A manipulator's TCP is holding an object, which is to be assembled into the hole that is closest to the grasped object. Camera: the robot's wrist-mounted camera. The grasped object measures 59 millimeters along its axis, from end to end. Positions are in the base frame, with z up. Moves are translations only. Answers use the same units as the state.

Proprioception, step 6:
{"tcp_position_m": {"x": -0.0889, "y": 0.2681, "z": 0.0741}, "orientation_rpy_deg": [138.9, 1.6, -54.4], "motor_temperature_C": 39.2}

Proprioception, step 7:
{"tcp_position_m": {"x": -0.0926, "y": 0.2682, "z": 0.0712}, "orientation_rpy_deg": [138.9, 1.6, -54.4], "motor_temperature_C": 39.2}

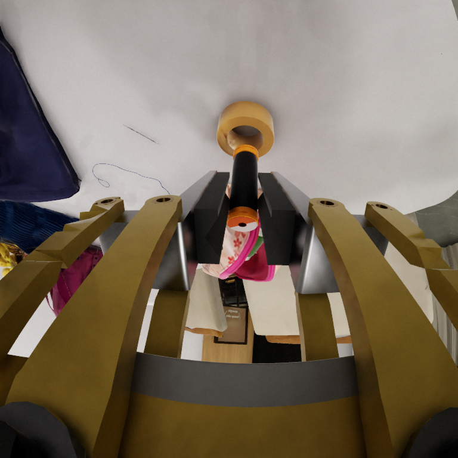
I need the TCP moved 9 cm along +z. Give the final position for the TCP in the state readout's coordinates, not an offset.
{"x": -0.0926, "y": 0.2682, "z": 0.1612}

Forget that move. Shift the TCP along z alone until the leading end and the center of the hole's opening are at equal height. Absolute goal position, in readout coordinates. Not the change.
{"x": -0.0926, "y": 0.2682, "z": 0.0571}
